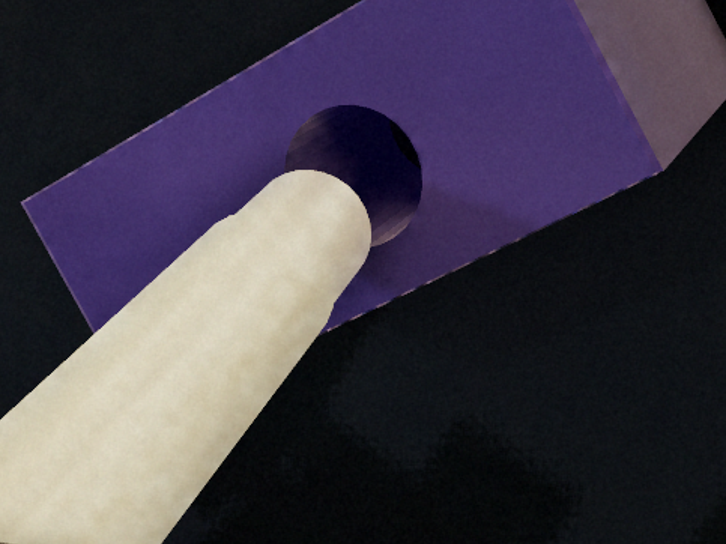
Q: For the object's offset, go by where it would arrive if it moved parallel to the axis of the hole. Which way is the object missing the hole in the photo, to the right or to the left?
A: It's missing it to the left.

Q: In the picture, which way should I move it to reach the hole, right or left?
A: right

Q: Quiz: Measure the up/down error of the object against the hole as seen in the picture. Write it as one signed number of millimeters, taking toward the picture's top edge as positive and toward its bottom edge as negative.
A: -3.6 mm

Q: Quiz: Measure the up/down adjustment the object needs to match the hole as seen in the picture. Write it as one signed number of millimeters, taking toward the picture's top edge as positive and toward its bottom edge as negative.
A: +3.6 mm

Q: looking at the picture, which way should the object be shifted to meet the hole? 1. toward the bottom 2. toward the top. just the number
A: 2

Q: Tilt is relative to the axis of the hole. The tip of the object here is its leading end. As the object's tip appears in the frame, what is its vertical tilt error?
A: Tip tilted up

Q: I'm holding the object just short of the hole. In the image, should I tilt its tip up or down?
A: Down

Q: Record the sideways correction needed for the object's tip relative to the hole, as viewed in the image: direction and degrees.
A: Right, 5°

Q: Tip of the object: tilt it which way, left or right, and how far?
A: 5° to the right
